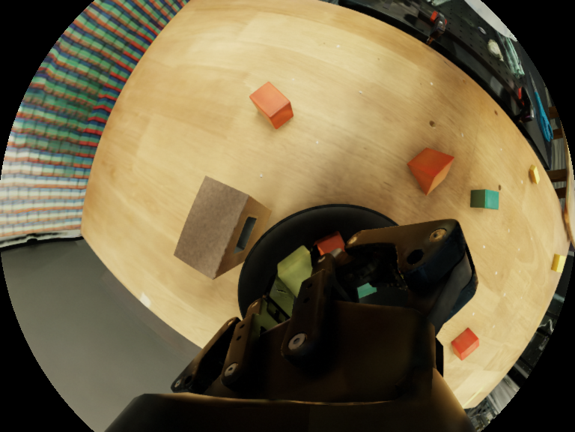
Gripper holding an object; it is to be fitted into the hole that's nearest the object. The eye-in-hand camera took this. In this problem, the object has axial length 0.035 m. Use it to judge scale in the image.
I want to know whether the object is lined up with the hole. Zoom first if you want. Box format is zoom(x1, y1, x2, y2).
zoom(230, 190, 360, 320)
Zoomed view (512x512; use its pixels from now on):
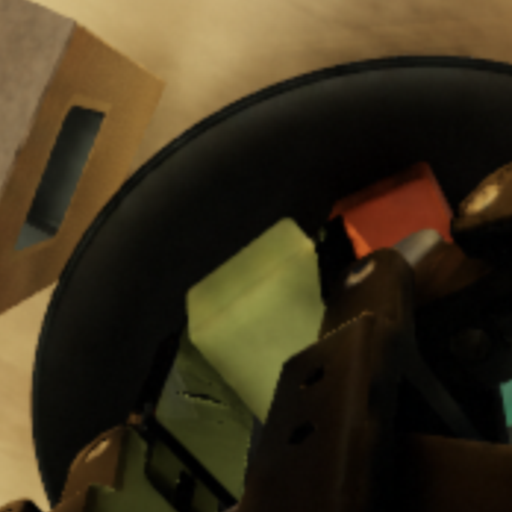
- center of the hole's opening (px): (62, 178)
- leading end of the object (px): (239, 271)
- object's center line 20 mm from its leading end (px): (304, 343)
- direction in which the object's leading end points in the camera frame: [-0.64, -0.77, -0.08]
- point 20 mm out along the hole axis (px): (153, 222)
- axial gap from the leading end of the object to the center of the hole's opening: 39.0 mm
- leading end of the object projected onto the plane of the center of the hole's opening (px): (59, 185)
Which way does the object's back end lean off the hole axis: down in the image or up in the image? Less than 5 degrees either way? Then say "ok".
down
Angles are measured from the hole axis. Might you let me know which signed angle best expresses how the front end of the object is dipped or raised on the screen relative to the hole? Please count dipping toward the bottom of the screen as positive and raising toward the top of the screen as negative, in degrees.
-23.5°
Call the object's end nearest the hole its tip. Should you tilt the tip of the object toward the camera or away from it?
away
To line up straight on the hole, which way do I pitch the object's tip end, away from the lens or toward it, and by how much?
Away from the lens, 14.0°
